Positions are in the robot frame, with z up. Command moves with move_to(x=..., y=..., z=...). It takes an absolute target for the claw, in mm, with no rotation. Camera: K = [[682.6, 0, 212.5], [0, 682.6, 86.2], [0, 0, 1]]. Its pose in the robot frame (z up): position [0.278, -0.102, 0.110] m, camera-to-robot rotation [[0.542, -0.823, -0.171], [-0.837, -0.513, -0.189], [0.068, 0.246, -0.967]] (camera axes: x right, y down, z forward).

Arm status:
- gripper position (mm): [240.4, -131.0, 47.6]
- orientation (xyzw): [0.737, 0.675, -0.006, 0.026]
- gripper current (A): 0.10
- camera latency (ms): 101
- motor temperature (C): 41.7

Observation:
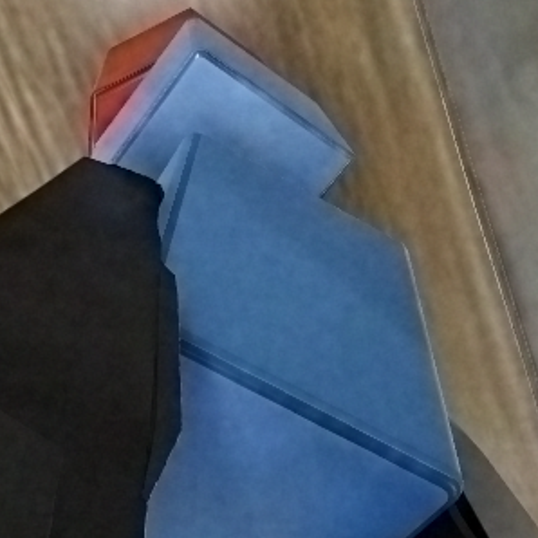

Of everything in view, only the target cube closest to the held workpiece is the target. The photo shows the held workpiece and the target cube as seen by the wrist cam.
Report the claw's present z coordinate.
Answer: 47.6 mm

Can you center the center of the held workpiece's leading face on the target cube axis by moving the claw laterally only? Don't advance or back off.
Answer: move_to(x=244.1, y=-126.5, z=47.6)

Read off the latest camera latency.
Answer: 101 ms
